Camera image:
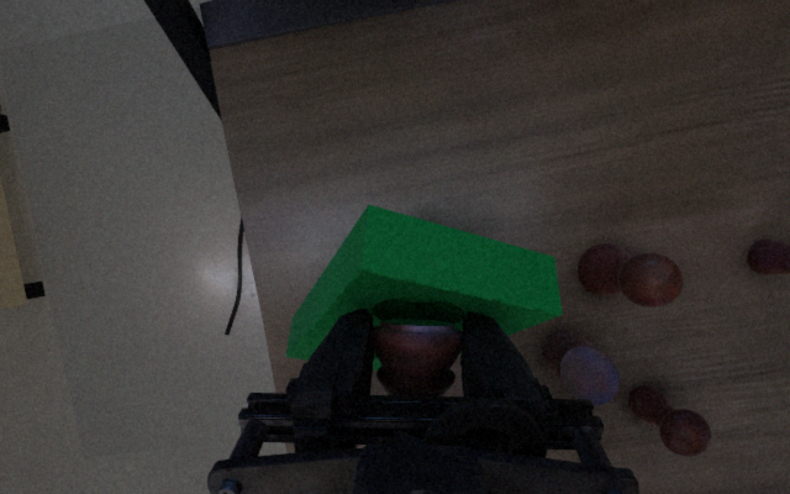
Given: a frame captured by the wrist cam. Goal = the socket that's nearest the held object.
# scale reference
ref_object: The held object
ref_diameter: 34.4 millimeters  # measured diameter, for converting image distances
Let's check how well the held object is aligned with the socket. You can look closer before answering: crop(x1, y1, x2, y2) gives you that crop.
crop(270, 240, 490, 460)
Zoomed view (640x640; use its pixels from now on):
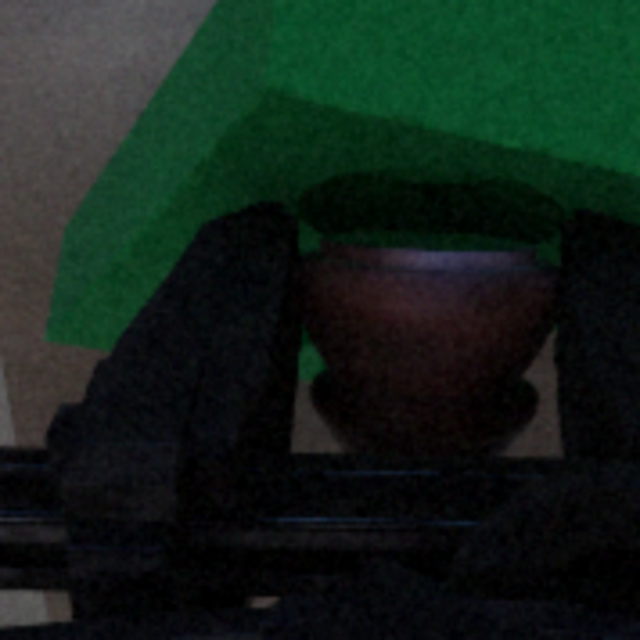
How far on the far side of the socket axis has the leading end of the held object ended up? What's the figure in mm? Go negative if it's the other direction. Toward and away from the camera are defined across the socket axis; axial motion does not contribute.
-8.3
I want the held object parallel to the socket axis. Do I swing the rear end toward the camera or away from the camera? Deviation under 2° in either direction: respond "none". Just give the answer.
Toward
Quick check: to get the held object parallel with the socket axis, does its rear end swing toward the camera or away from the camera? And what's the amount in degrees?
23° toward
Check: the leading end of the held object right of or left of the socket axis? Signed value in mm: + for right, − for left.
-0.1
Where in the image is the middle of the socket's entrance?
(429, 216)
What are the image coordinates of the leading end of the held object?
(427, 240)
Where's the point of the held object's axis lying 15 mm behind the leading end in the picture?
(424, 361)
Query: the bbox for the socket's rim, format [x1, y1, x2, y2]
[296, 167, 566, 257]
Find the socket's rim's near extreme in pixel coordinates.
(431, 167)
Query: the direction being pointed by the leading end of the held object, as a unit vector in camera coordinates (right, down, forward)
[0.03, -0.99, 0.10]
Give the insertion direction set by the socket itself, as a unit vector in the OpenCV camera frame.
[0.06, -0.88, 0.47]
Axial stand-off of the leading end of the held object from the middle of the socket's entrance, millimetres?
5.9 mm
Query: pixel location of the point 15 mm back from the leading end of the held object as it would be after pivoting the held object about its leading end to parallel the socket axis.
(423, 360)
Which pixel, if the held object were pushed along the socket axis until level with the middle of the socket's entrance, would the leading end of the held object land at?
(429, 195)
